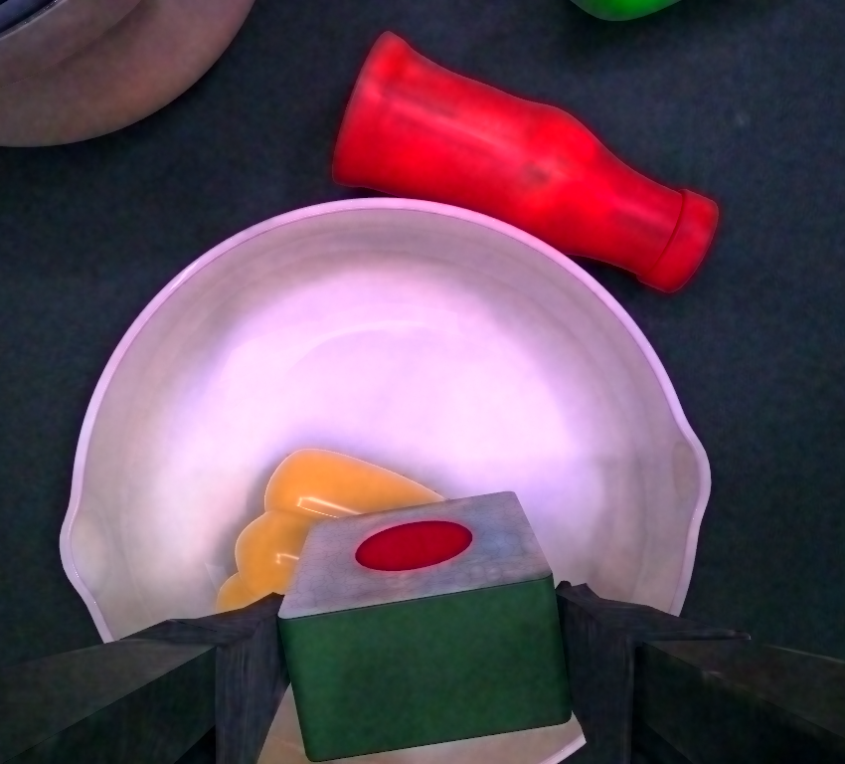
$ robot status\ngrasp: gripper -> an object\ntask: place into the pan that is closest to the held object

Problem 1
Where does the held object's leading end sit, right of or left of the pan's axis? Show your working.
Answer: Leading end at (422,560), pan at (384,510)
Gap along the axis ≈ 4.3 mm
Pushed straight in, it lands at (422,553)
Its miss has a component of 37.4 px right
Scale that way ≈ 5.33 px/mm
Offset = 37.4 / 5.33 = 7.0 mm
=> right

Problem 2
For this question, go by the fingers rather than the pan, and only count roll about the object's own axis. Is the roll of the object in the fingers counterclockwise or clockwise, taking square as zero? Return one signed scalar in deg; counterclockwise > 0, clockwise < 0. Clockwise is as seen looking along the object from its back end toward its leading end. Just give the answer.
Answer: 10

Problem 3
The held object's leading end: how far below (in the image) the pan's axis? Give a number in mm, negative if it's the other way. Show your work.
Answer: Leading end at (422,560), pan at (384,510)
Gap along the axis ≈ 4.3 mm
Pushed straight in, it lands at (422,553)
Its miss has a component of 42.6 px down in the image
Scale that way ≈ 5.27 px/mm
Offset = 42.6 / 5.27 = 8.1 mm
=> 8.1

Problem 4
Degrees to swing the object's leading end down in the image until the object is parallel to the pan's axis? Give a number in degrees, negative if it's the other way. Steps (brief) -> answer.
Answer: Leading end at (422,560)
30 mm back along its center line: (426,645)
If it were straight, that would be at (422,623)
The difference has a component of 22.3 px down in the image
At about 6.97 px/mm, that's 22.3 / 6.97 = 3.2 mm
Its back end leans asin(3.2 / 30) = 6° that way, so its leading end points up in the image
=> 6

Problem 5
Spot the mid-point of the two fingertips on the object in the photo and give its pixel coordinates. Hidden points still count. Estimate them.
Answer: (422,608)

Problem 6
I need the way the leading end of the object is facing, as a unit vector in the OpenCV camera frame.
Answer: [-0.02, -0.16, 0.99]

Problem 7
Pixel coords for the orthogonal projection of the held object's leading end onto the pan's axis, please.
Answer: (383,516)
